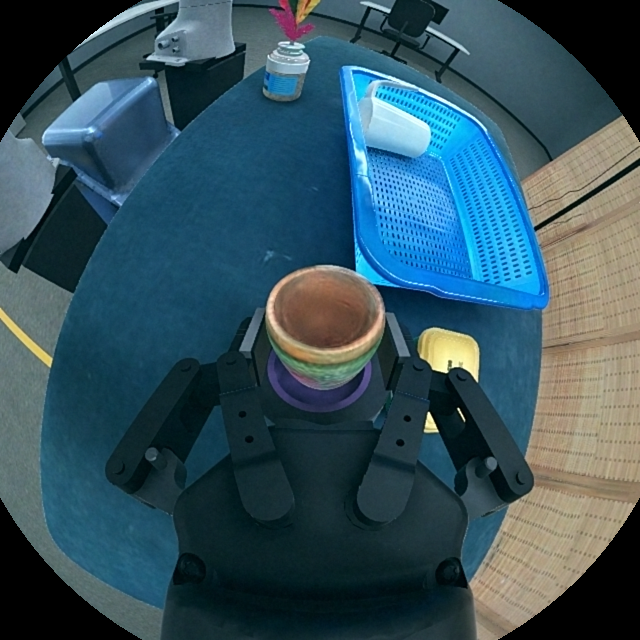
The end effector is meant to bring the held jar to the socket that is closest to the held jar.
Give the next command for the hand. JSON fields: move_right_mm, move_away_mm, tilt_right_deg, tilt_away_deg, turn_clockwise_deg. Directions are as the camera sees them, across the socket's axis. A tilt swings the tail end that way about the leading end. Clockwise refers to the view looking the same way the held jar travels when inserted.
{"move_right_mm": -2.4, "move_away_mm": 0.3, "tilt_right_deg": 1, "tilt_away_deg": 5, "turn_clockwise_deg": 0}
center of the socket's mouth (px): [319, 363]
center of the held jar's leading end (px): [323, 358]
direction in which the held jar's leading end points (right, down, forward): [-0.01, 0.62, 0.78]
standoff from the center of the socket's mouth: 7.2 mm
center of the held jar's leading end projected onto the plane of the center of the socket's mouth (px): [323, 364]
